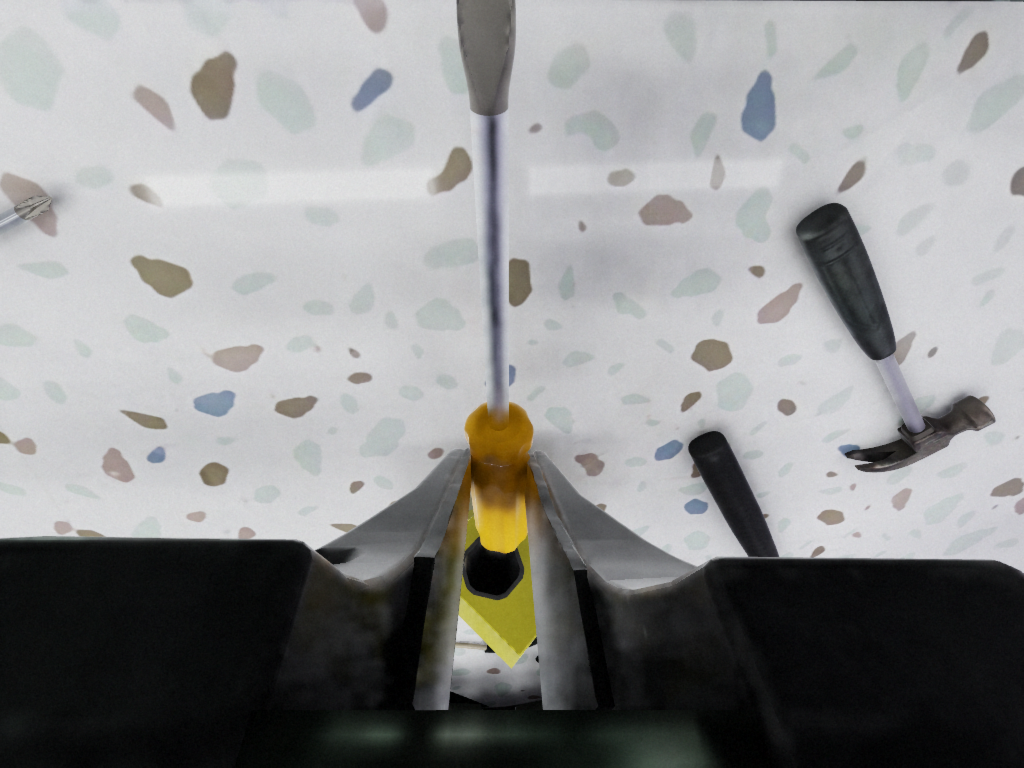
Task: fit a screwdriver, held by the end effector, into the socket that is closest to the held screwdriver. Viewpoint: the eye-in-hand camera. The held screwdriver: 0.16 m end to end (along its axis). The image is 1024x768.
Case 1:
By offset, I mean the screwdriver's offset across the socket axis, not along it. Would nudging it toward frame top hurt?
Yes
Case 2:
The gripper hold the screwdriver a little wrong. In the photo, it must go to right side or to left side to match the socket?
Left side
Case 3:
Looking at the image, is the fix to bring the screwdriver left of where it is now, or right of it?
The fix is to bring it left.
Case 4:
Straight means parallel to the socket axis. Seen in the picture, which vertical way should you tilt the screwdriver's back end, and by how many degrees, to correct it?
Down, 4°
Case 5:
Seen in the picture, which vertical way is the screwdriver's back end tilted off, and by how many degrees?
Up, 4°
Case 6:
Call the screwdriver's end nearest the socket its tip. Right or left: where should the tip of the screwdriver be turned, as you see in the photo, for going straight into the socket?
left
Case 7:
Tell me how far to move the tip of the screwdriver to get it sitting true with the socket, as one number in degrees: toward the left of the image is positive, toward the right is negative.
4°
